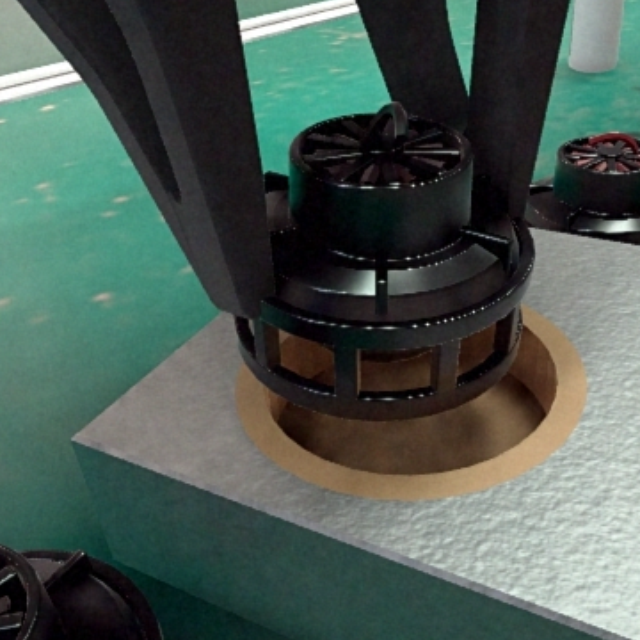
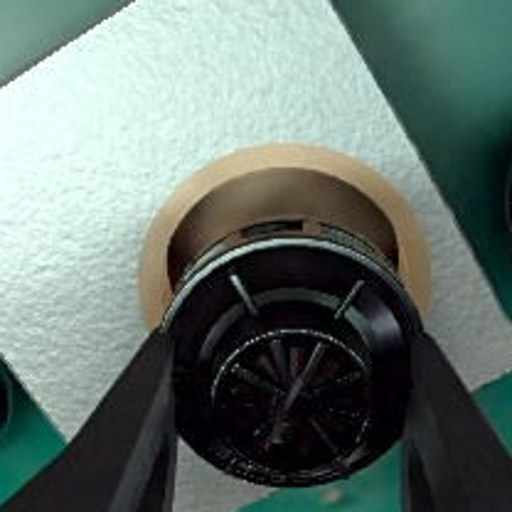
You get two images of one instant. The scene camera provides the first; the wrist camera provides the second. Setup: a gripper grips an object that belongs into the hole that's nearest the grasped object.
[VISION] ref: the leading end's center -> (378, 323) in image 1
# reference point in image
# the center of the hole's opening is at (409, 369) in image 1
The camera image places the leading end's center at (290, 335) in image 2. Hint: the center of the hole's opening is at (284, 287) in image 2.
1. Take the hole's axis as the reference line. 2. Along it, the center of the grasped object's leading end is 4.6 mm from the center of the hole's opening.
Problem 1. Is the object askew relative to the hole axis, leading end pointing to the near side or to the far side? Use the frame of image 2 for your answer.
far side
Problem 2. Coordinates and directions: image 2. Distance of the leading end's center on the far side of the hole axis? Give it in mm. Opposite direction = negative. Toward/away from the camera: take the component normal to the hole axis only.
6.1
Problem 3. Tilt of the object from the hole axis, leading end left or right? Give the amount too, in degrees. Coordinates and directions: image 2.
right, 1°
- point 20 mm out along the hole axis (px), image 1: (404, 237)
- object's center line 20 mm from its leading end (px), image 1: (380, 192)
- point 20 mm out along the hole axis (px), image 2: (288, 342)
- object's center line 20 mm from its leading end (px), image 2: (292, 386)
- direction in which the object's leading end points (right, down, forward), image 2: [0.05, -0.22, 0.97]
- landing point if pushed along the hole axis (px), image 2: (289, 322)
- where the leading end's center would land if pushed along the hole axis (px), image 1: (379, 350)
